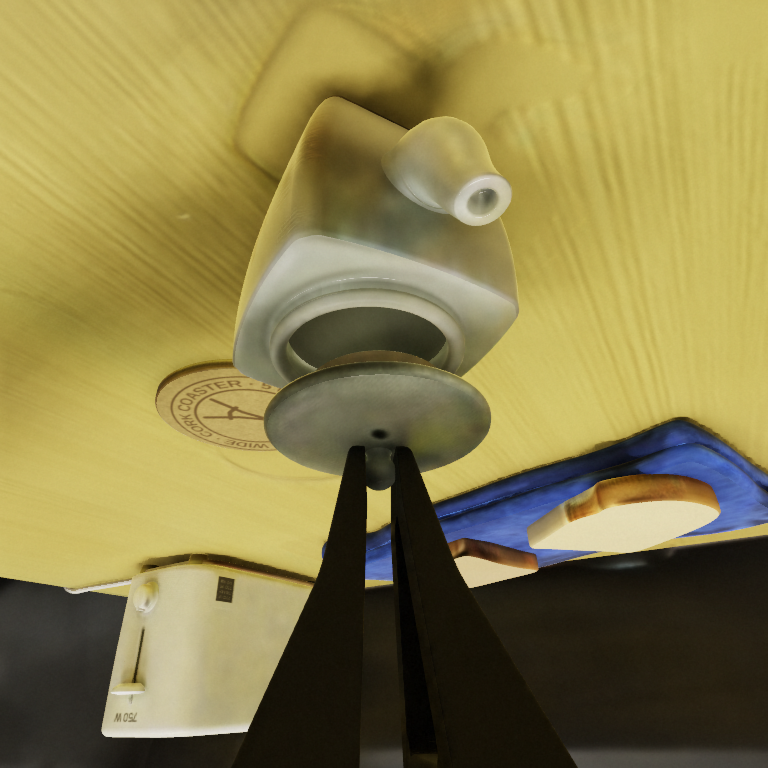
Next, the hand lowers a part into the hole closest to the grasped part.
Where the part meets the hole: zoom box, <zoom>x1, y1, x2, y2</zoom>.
<zoom>210, 230, 520, 540</zoom>
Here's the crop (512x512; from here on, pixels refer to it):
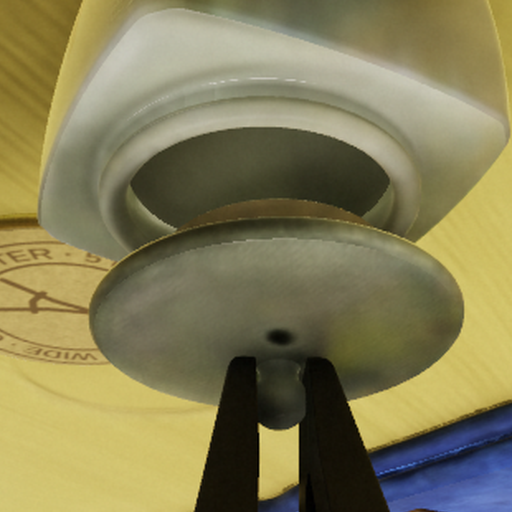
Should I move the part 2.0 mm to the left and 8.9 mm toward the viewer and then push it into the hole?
Yes. It's already straight, so go ahead.
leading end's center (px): (275, 266)
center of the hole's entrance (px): (261, 217)
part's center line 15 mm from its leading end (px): (277, 352)
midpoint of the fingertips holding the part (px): (278, 373)
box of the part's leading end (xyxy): [158, 196, 392, 321]
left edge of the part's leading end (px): (158, 268)
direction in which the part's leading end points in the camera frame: [-0.03, -0.84, 0.54]
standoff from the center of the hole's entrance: 3.2 mm
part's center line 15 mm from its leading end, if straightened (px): (277, 353)
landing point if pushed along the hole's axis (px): (275, 248)
